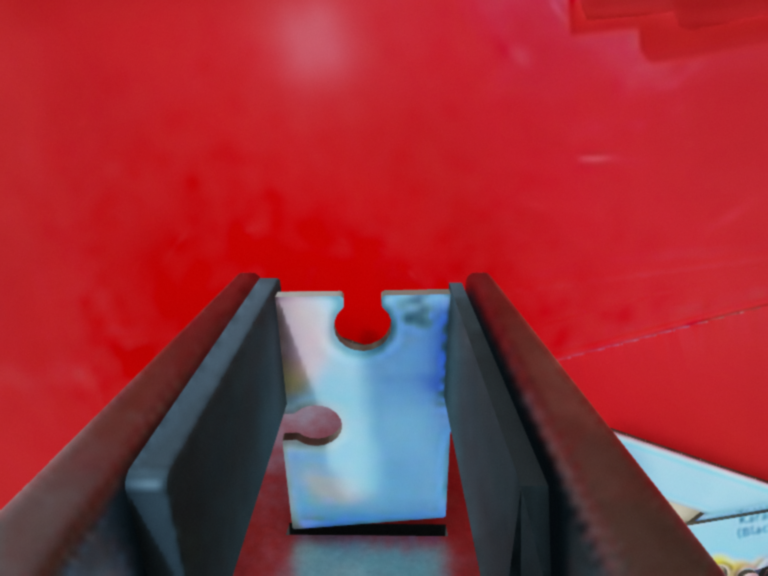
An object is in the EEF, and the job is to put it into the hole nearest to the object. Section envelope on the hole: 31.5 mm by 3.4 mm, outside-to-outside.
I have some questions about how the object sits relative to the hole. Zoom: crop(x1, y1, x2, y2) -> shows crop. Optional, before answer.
crop(90, 106, 560, 576)
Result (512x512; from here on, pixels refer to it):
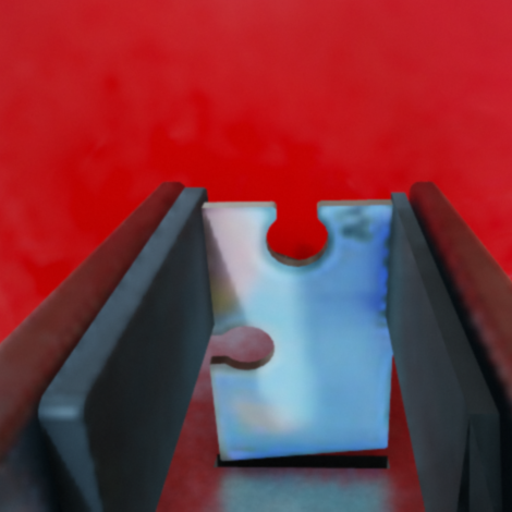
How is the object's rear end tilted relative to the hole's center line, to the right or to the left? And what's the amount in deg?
1° left
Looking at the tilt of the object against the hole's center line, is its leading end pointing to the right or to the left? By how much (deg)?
1° right
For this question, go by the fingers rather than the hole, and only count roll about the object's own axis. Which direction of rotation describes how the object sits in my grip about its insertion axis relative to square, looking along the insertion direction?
Counterclockwise
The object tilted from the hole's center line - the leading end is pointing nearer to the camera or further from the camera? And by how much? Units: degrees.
15° further
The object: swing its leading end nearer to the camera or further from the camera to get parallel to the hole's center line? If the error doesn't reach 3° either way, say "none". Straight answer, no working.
Nearer
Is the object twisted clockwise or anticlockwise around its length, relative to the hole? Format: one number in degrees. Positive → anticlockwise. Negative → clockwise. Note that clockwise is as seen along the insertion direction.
+3
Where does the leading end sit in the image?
(302, 453)
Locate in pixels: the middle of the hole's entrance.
(302, 461)
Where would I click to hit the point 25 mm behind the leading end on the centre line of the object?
(302, 344)
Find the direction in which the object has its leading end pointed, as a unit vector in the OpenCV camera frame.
[-0.01, 0.90, 0.43]
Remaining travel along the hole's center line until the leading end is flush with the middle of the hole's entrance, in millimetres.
2.0 mm
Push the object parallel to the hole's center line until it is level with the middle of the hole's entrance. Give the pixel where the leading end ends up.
(302, 463)
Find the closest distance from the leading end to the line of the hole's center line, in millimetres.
0.5
